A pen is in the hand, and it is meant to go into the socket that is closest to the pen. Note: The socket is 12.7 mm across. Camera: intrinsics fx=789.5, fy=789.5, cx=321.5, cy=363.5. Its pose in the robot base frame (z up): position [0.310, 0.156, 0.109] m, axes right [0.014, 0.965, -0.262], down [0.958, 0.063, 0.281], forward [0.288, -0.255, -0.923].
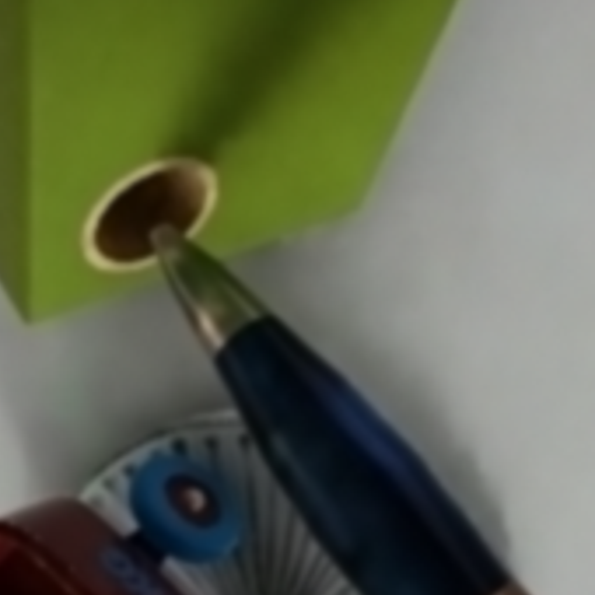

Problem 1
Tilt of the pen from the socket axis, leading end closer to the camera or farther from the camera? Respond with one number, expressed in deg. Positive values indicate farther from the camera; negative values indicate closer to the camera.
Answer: 0

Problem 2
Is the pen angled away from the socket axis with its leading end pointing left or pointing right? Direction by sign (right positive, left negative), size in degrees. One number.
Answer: -1

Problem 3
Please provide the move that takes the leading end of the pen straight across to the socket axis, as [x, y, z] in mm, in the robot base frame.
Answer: [0.7, 0.1, -1.5]

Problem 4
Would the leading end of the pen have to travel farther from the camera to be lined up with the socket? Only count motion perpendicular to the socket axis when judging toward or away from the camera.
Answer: Yes

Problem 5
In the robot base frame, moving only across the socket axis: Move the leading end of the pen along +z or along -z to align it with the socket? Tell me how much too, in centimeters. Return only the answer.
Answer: 0.15 cm -z

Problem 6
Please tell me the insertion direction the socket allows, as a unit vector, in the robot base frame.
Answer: [-0.64, -0.69, -0.35]

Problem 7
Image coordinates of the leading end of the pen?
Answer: [160, 232]

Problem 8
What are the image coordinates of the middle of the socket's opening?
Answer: [152, 217]

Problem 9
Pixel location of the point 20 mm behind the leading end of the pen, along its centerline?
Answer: [279, 385]

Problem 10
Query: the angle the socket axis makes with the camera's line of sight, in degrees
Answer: 56

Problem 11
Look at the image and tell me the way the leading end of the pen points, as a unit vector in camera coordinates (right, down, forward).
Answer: [-0.60, -0.73, 0.32]

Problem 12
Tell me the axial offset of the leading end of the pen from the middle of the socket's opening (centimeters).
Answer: 0.30

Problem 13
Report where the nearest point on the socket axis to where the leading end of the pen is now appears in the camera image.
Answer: [167, 238]

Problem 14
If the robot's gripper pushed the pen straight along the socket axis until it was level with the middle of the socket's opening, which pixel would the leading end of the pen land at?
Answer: [144, 211]

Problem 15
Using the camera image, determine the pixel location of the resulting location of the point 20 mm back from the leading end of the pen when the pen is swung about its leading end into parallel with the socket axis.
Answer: [275, 388]
